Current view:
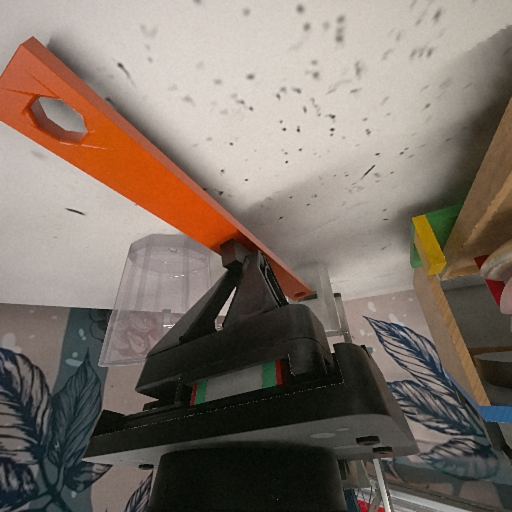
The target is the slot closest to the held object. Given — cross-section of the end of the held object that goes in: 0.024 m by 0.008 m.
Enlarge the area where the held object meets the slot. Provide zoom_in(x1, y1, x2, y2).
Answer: zoom_in(250, 230, 350, 330)
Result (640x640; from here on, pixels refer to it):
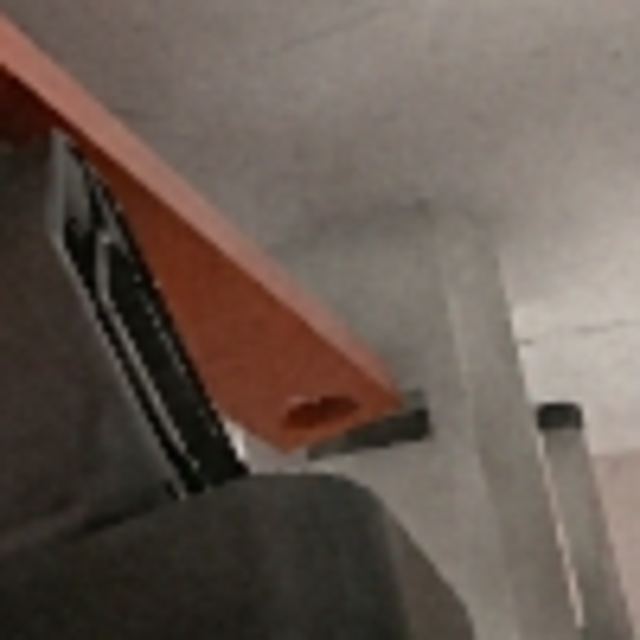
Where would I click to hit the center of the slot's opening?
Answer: (364, 425)
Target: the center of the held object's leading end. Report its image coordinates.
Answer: (336, 411)
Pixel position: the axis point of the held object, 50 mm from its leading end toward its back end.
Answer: (227, 330)
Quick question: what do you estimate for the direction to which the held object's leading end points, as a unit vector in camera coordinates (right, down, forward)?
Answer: [0.50, 0.39, 0.77]
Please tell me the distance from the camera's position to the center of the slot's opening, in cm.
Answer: 26.2 cm
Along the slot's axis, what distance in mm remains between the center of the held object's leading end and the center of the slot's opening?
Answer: Unclear at this size: roughly 7 to 34 mm. A closer look would help.
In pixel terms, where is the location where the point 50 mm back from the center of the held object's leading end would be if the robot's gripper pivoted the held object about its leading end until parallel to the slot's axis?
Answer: (185, 374)
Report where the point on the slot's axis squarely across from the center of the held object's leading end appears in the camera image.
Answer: (339, 419)
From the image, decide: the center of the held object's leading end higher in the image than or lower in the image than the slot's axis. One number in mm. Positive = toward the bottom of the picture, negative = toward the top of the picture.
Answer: -1
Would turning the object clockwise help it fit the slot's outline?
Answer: Yes.
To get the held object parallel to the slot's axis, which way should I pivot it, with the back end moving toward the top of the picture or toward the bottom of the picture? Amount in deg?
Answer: Down, 9°
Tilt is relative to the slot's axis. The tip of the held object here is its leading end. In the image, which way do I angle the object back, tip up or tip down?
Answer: Tip up
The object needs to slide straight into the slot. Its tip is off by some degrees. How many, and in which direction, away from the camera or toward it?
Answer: 6 degrees, away from the camera.
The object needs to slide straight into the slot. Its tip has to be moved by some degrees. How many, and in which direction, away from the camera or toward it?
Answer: 6 degrees, toward the camera.
